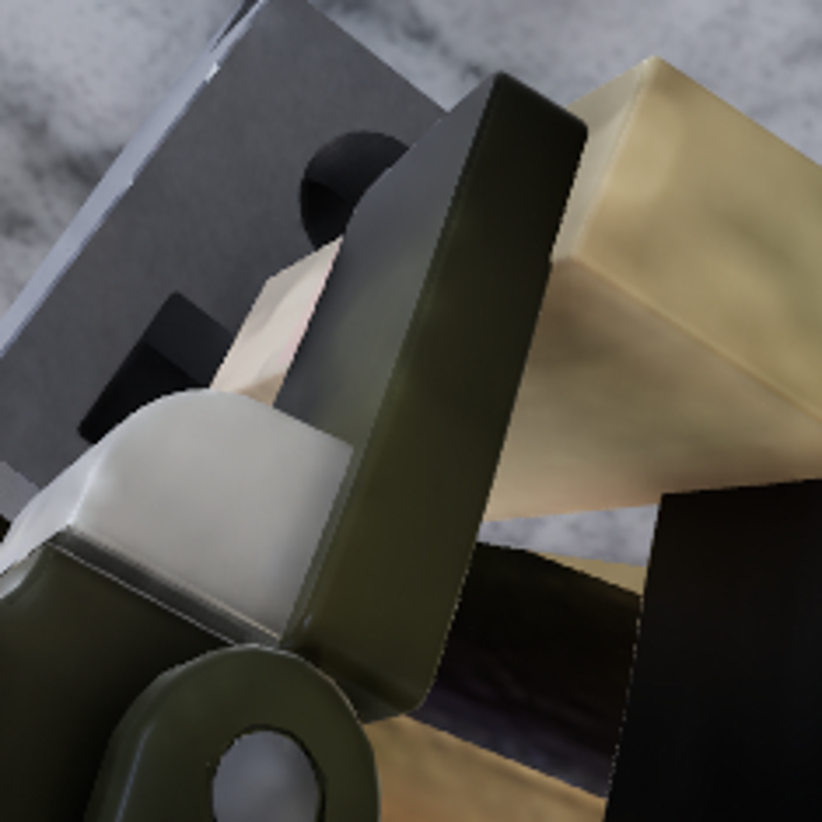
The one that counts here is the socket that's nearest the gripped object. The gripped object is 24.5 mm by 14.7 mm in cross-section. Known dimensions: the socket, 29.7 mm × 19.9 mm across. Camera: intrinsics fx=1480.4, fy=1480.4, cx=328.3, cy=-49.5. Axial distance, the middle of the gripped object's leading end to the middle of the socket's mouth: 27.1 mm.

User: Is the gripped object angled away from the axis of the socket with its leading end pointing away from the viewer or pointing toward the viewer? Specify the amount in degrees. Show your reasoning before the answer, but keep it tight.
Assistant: If it were straight, the gripped object would be seen about 23° from end-on
It's seen about 22° from end-on
Its tail end leans 23 - 22 = 1° toward the viewer, so its leading end points away from the viewer
=> 1 degree away
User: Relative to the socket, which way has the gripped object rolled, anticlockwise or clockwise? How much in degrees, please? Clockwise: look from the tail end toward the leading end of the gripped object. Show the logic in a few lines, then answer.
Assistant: Across its leading end, its midline runs from (234, 339) to (434, 465)
Matched to the socket, that would run from (239, 330) to (429, 475)
So it's rolled about 5° anticlockwise
=> 5 degrees anticlockwise
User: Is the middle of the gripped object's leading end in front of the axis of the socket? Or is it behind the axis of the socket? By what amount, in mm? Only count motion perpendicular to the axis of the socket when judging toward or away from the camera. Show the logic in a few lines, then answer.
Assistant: Leading end at (335, 402), socket at (226, 435)
Gap along the axis ≈ 27.1 mm
Pushed straight in, it lands at (249, 429)
Its miss has a component of 23.8 px away from the viewer
Scale that way ≈ 8.2 px/mm
Offset = 23.8 / 8.2 = 2.9 mm
=> 2.9 mm behind
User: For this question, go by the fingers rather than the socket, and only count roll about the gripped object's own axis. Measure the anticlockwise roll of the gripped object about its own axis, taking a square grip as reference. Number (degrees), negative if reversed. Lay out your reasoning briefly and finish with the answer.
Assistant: Across its leading end, its midline runs from (234, 339) to (434, 465)
Square in the fingers, that would run from (232, 342) to (435, 462)
So it's rolled about 2° clockwise
=> -2
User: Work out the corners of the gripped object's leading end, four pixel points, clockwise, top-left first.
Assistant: (267, 277), (462, 400), (404, 532), (199, 405)
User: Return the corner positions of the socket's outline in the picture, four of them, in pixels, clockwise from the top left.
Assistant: (174, 288), (368, 438), (282, 589), (74, 431)
